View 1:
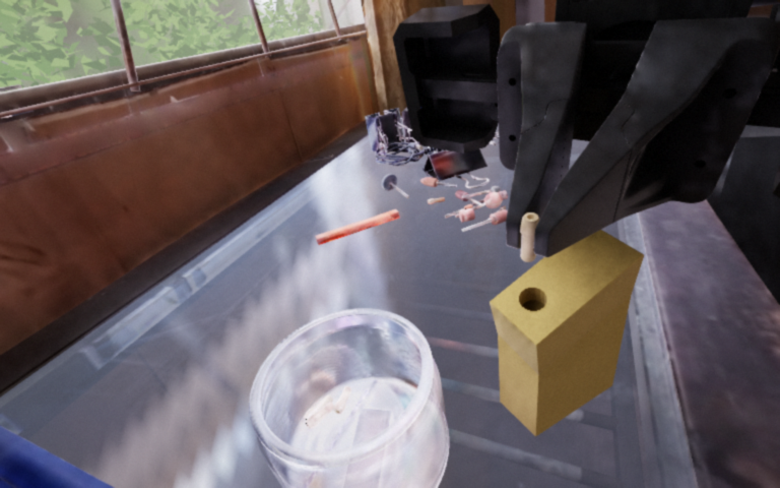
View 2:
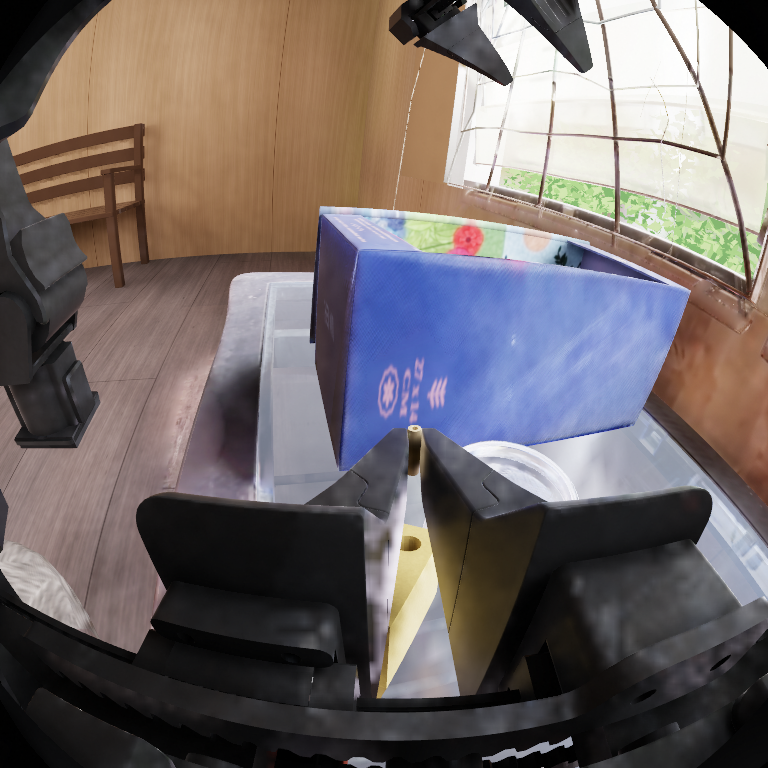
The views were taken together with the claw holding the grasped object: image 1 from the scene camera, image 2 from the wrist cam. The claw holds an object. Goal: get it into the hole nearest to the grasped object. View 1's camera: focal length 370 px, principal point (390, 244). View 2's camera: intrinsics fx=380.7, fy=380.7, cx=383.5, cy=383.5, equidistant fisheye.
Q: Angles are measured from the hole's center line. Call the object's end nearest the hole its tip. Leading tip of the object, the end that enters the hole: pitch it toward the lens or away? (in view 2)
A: Toward the lens

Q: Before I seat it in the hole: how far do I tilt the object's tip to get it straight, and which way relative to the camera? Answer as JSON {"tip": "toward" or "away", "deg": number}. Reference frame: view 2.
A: {"tip": "toward", "deg": 11}
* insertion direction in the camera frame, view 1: [0.32, 0.59, 0.74]
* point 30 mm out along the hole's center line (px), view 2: (412, 460)

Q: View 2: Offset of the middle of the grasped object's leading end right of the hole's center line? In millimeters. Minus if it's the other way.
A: 0.2
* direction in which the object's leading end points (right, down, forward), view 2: [0.00, 0.92, 0.39]
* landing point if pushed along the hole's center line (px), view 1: (531, 300)
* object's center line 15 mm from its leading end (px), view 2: (414, 429)
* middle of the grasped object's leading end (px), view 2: (412, 472)
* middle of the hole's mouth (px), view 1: (532, 298)

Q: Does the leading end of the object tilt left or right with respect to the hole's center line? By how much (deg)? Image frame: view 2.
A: 0°

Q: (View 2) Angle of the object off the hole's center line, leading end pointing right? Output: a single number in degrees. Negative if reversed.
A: 0

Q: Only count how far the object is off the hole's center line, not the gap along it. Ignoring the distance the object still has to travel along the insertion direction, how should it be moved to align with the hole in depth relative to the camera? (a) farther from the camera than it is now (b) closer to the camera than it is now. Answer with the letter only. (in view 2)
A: b

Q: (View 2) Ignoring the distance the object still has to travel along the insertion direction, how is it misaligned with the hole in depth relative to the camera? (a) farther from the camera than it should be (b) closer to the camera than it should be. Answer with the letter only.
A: a
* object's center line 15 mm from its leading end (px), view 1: (530, 218)
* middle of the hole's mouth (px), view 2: (407, 543)
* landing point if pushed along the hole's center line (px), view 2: (408, 542)
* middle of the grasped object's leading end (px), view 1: (527, 257)
